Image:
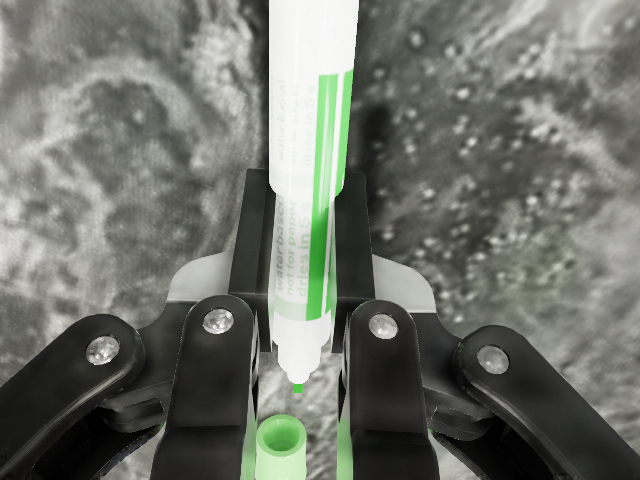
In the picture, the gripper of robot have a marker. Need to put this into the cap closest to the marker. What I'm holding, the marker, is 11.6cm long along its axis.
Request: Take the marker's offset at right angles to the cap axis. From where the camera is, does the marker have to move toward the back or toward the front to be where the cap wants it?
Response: back
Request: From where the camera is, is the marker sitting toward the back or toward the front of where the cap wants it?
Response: front
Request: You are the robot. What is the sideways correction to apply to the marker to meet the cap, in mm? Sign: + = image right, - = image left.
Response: -4.9 mm
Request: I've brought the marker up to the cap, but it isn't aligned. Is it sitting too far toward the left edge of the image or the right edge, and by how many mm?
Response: The right edge, 4.9 mm
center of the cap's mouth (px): (281, 434)
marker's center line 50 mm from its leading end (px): (303, 254)
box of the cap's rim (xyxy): [262, 419, 300, 451]
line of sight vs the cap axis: 36 deg
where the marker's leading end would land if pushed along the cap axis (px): (295, 447)
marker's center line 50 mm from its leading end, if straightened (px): (303, 254)
